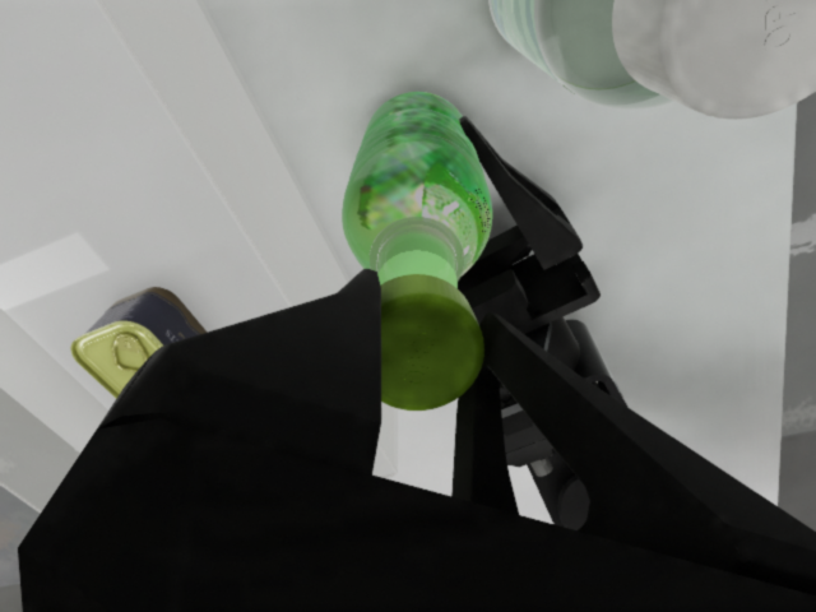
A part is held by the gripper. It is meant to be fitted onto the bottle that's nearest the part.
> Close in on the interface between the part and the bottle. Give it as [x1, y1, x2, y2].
[230, 180, 490, 440]
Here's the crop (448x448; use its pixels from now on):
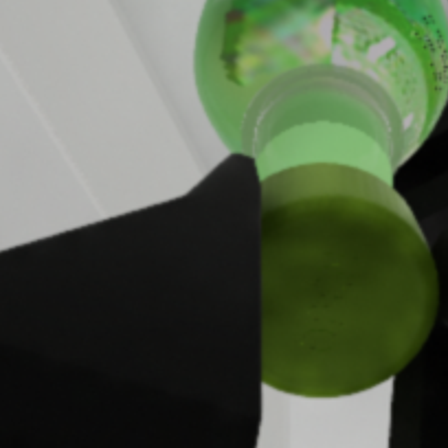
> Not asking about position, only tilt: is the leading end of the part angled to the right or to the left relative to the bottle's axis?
left
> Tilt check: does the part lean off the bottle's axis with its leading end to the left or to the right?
left
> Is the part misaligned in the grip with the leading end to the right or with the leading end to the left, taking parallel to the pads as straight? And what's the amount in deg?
left, 1 degree
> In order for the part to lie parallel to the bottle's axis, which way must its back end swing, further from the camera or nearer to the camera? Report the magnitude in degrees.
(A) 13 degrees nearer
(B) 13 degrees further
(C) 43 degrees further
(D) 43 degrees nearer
B
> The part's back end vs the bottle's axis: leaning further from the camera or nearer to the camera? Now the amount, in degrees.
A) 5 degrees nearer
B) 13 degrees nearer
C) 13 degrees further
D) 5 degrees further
B
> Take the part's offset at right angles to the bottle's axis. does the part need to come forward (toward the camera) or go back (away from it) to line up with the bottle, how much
back, 7.5 mm
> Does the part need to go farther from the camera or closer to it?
Farther from the camera, by 7.5 mm.
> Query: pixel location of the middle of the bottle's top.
[322, 183]
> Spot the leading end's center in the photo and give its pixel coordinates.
[319, 261]
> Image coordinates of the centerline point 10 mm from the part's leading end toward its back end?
[326, 293]
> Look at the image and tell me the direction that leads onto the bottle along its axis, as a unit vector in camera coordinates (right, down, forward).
[0.02, -0.57, 0.82]
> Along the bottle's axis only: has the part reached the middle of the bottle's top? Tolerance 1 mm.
no
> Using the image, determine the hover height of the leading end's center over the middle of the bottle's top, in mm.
32.9 mm
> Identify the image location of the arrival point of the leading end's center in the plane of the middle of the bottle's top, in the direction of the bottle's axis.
[321, 148]
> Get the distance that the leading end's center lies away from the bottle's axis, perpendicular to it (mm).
7.5 mm
